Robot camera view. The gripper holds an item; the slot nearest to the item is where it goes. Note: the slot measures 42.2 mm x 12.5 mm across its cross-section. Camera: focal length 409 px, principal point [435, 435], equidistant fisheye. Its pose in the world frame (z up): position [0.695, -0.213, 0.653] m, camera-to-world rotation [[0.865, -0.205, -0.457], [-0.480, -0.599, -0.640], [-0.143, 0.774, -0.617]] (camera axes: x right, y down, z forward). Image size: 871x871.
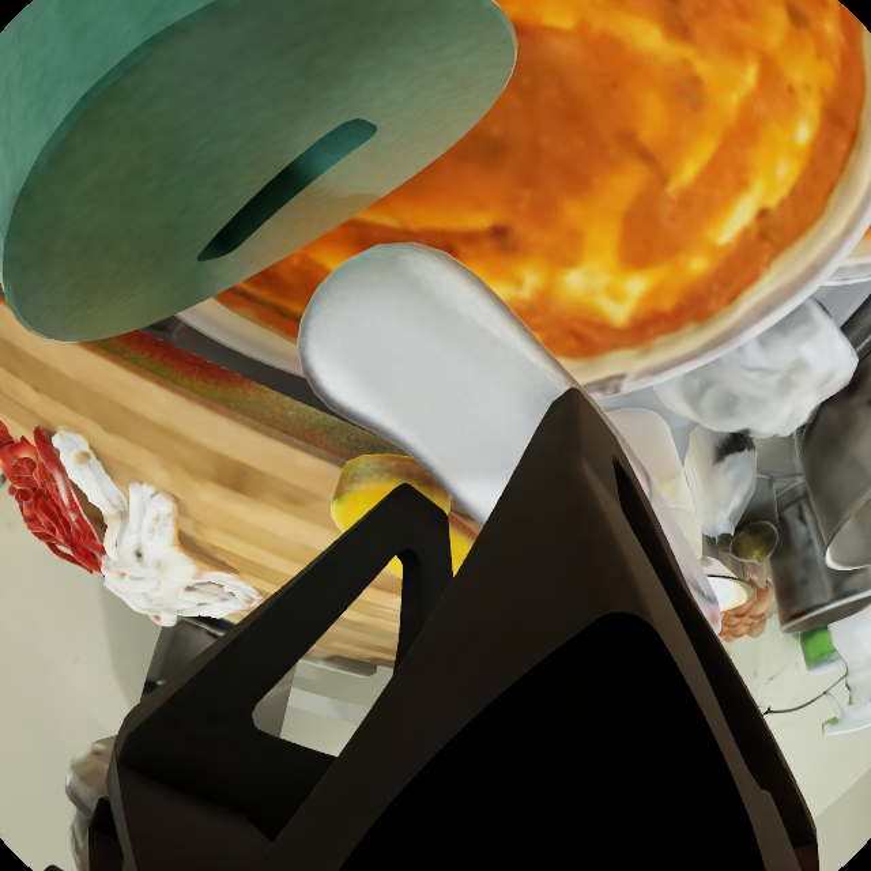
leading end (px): [328, 277]
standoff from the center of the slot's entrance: 18.8 mm
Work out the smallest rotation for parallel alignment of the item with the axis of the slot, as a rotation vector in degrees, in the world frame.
[-8, -5, -9]
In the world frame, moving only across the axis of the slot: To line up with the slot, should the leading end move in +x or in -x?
-x
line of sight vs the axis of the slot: 68°
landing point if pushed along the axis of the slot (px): [279, 192]
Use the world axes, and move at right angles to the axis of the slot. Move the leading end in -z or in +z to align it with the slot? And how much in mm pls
0.1 mm -z
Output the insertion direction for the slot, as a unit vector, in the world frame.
[-0.10, 0.92, -0.37]
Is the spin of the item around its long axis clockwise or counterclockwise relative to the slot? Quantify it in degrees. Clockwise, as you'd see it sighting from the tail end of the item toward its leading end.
10° counterclockwise
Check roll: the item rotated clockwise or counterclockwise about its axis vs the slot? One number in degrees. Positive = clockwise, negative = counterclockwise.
-10
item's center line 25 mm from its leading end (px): [423, 378]
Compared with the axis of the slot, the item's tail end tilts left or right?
right
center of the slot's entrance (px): [277, 194]
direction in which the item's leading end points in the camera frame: [-0.65, -0.68, -0.33]
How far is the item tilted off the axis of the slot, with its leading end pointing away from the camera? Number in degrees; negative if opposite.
-1
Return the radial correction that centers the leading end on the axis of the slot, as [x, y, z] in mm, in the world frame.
[-0.7, -0.1, -0.1]
